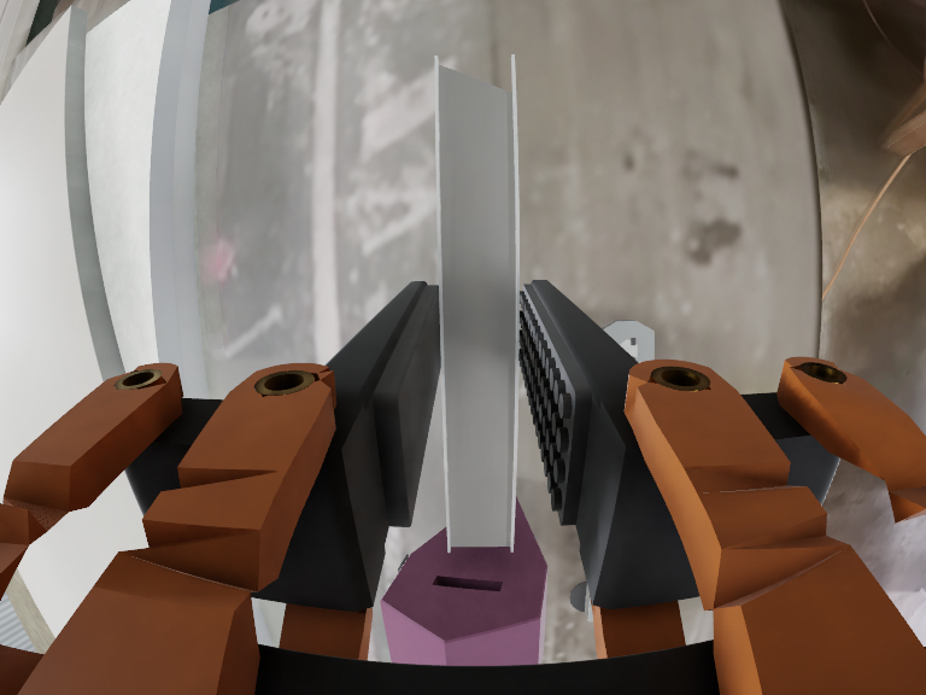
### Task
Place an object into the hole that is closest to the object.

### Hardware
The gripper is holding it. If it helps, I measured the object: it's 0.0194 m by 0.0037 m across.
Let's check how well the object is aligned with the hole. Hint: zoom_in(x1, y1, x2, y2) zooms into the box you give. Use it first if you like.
zoom_in(290, 315, 670, 695)
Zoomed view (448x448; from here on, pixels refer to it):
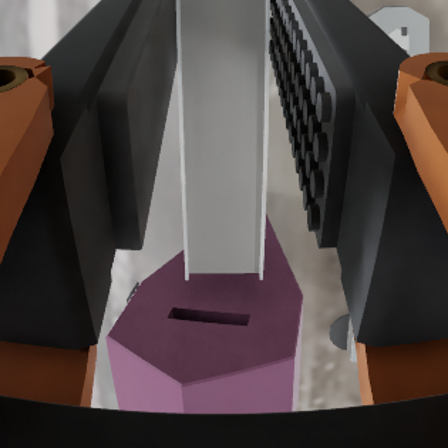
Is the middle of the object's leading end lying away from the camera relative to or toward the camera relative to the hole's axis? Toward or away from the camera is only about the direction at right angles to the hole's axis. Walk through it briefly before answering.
Leading end at (224, 275), hole at (208, 316)
Gap along the axis ≈ 10.1 mm
Pushed straight in, it lands at (225, 307)
Its miss has a component of 8.7 px away from the camera
Scale that way ≈ 2.2 px/mm
Offset = 8.7 / 2.2 = 4.0 mm
Final answer: away
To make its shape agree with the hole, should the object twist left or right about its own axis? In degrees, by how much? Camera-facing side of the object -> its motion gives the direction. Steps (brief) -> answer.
Across its leading end, its midline runs from (185, 275) to (262, 275)
Matched to the hole, that would run from (187, 271) to (262, 279)
So it's rolled about 12° right
Final answer: left, 12°
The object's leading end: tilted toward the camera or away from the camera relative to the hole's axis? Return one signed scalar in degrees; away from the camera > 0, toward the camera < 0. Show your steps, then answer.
If it were straight, the object would be seen about 58° from end-on
It's seen about 52° from end-on
Its tail end leans 58 - 52 = 6° toward the camera, so its leading end points away from the camera
Final answer: 6
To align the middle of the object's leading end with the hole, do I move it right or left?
left
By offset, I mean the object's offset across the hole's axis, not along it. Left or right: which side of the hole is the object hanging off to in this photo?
right
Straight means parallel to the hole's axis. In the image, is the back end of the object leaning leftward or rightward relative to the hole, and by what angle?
Rightward, 2°
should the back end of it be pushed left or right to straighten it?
left
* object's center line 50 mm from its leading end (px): (223, 91)
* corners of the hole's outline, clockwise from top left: (172, 307), (250, 314), (247, 326), (166, 318)
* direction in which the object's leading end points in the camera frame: [0.02, 0.97, 0.23]
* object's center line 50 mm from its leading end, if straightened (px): (215, 85)
